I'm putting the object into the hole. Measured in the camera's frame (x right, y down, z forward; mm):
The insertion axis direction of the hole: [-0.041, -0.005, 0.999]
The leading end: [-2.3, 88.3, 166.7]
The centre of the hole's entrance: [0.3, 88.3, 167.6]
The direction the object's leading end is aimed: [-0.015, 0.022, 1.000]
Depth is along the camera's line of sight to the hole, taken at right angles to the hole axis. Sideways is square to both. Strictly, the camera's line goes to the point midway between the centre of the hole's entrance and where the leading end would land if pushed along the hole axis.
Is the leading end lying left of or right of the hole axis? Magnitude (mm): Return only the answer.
Left, 2.7 mm
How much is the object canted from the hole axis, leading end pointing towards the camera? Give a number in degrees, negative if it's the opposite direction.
-2
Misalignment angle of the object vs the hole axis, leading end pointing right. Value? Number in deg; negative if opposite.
1
